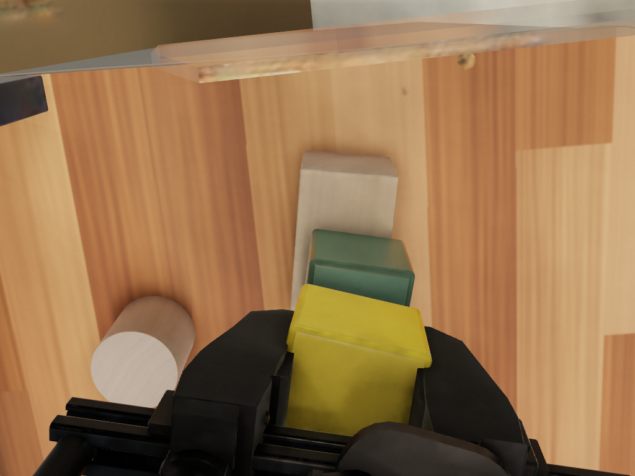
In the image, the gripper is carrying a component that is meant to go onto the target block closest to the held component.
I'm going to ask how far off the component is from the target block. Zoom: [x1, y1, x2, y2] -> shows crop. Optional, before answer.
[240, 200, 500, 460]
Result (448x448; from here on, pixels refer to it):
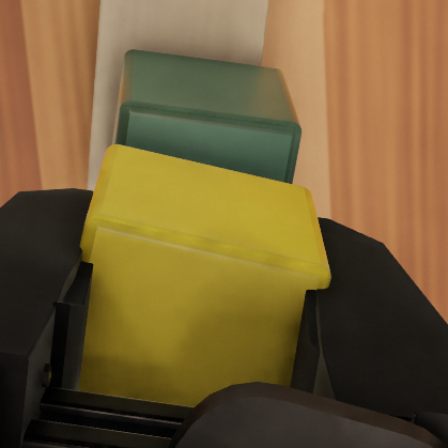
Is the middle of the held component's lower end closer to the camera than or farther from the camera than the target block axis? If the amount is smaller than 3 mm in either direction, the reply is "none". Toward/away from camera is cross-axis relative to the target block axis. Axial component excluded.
none
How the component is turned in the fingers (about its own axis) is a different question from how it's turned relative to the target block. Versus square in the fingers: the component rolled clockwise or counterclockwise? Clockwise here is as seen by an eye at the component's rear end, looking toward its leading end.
Clockwise
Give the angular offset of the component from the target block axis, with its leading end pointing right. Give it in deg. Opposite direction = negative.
+2
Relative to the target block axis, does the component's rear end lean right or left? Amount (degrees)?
2° left
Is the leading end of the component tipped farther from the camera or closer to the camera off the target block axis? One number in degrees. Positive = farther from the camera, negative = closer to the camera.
+5
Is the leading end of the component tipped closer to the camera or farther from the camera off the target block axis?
Farther
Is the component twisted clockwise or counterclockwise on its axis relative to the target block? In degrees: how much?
5° clockwise
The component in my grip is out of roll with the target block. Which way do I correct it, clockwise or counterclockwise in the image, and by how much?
Counterclockwise, by 5°.
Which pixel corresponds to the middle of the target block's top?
x=198, y=200
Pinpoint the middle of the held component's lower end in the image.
x=188, y=256
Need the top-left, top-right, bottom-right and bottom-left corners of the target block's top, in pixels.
x=120, y=102, x=304, y=126, x=273, y=294, x=97, y=272
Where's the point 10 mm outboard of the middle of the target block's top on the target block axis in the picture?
x=201, y=228
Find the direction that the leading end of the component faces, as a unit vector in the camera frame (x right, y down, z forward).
[0.06, -0.22, 0.97]
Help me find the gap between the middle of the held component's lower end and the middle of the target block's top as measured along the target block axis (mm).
20
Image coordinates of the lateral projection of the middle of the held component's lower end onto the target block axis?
x=203, y=257
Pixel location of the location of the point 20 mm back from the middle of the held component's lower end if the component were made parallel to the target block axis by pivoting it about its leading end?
x=192, y=328
